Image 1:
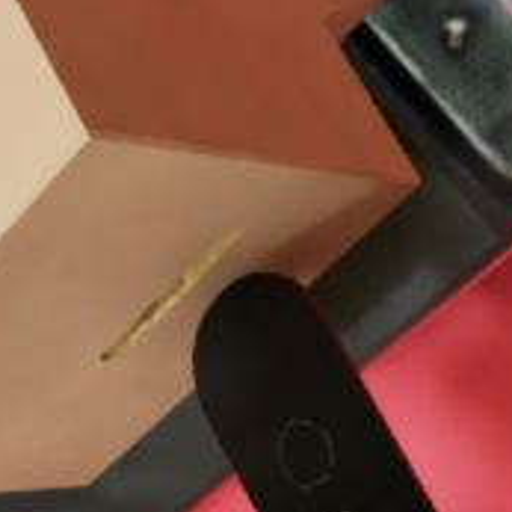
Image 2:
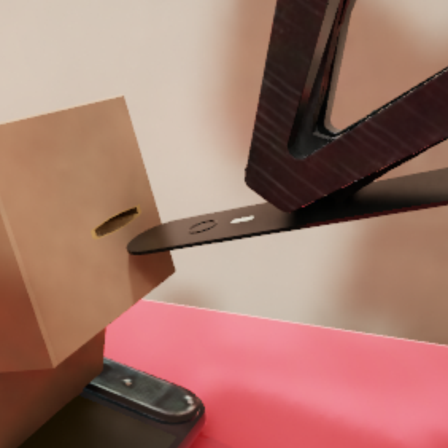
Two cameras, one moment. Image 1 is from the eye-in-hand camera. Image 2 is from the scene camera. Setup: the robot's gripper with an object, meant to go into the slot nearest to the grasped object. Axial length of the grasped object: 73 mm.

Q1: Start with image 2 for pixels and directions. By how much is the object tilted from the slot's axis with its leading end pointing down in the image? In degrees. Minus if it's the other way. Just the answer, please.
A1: -1.0
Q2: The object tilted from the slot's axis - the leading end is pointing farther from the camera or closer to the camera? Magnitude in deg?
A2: 0.5° farther
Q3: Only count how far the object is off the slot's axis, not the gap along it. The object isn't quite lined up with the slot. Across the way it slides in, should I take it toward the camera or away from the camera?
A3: toward
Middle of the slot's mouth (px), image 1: [166, 300]
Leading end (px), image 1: [223, 293]
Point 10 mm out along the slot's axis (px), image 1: [214, 390]
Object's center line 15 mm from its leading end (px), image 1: [296, 427]
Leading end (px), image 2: [132, 241]
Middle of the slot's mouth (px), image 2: [117, 221]
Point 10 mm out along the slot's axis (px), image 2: [156, 213]
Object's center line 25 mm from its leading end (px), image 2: [235, 223]
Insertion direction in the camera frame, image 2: [-0.81, 0.15, 0.57]
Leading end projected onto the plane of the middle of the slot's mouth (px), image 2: [130, 242]
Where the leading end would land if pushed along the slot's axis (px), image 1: [220, 287]
